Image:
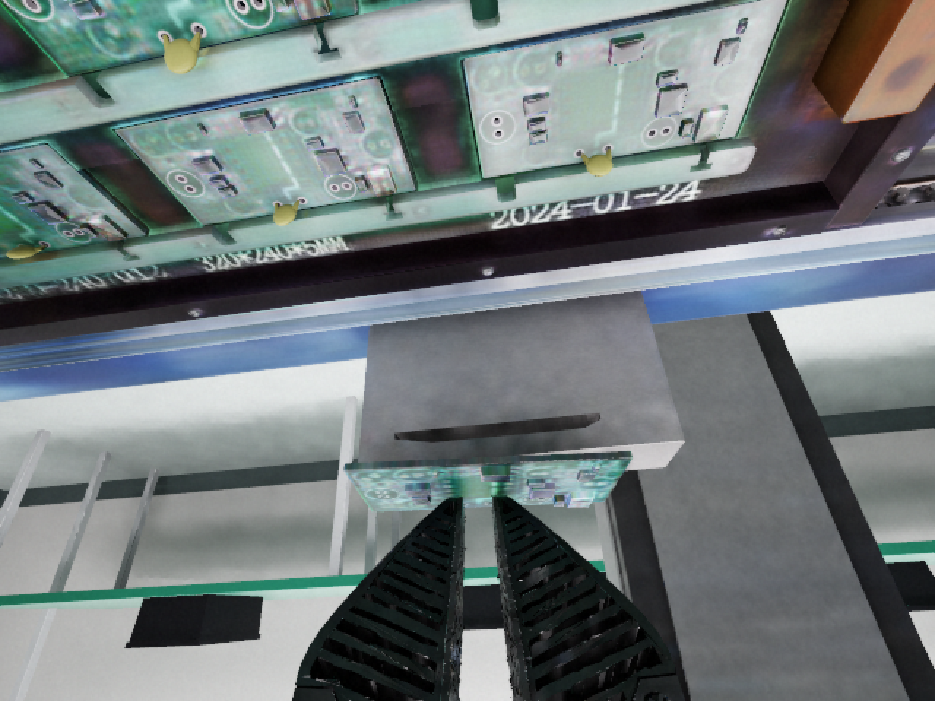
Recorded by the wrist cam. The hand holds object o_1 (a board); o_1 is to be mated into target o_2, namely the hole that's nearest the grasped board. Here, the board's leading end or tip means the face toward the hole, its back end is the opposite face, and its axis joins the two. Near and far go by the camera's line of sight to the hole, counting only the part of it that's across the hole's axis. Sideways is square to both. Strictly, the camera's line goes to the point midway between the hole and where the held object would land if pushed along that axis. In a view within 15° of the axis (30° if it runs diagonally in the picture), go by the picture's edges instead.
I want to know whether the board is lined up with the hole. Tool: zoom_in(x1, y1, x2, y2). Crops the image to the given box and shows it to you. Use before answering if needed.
zoom_in(240, 261, 680, 701)
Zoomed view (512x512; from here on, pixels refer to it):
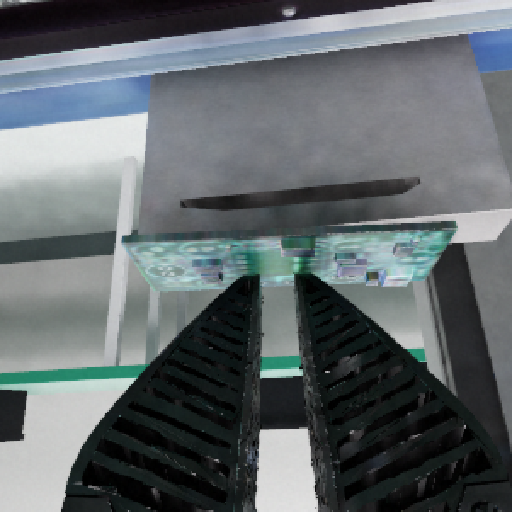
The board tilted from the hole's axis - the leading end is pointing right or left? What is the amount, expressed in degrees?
left, 9°
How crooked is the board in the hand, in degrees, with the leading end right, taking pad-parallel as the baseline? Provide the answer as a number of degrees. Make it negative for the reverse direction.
0
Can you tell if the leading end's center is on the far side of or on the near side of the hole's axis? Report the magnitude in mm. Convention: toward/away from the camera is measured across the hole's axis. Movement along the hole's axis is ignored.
near side, 22.7 mm
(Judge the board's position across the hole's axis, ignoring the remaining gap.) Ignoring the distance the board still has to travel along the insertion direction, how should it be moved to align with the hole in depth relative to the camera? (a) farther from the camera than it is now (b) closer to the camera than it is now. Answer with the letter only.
a
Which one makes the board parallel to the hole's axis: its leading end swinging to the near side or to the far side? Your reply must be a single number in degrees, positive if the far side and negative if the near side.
3
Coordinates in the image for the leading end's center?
(289, 286)
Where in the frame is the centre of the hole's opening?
(297, 196)
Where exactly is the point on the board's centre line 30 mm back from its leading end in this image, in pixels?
(288, 239)
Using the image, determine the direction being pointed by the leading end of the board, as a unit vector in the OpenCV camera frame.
[0.04, 0.59, 0.81]
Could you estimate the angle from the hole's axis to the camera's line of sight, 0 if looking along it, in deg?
21°
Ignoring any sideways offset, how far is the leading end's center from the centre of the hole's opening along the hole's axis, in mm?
7.0 mm
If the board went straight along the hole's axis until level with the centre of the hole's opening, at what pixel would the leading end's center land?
(292, 291)
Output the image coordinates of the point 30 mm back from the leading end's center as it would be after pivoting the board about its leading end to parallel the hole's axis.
(269, 256)
